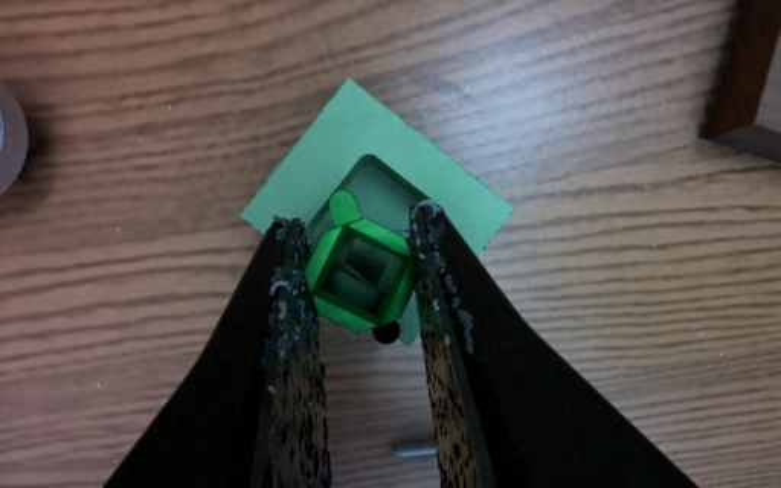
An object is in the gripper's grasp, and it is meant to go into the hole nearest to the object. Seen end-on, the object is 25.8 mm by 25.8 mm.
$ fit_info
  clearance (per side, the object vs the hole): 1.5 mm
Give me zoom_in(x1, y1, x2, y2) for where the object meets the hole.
zoom_in(240, 88, 640, 488)
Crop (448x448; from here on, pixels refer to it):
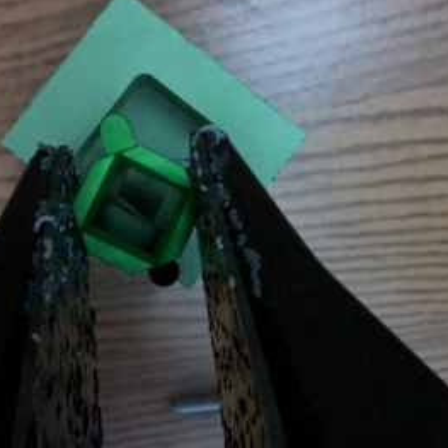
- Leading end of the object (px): [141, 193]
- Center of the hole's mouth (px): [152, 151]
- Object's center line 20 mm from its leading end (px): [140, 198]
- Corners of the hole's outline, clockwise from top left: [142, 67], [236, 141], [163, 236], [68, 162]
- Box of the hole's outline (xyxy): [68, 67, 236, 236]
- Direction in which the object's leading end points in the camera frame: [-0.03, -0.01, 1.00]
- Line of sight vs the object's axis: 3°
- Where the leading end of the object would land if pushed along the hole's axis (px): [142, 193]
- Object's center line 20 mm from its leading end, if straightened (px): [141, 196]
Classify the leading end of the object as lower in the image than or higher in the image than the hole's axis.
Lower
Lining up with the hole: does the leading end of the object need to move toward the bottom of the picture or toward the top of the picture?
Up
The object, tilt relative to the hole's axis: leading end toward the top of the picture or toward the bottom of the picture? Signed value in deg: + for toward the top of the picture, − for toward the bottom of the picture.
1
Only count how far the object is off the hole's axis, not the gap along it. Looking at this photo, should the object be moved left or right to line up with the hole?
It should be moved right.
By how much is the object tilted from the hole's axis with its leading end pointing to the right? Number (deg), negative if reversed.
1
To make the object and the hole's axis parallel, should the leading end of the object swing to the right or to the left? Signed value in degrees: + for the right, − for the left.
-1
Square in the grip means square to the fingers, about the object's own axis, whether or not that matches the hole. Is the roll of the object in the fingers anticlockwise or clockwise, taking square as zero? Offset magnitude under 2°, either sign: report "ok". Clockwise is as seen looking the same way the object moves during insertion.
Clockwise
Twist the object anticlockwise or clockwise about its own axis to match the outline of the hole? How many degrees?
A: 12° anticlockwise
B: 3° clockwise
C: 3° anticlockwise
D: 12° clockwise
D
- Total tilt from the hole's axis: 1°
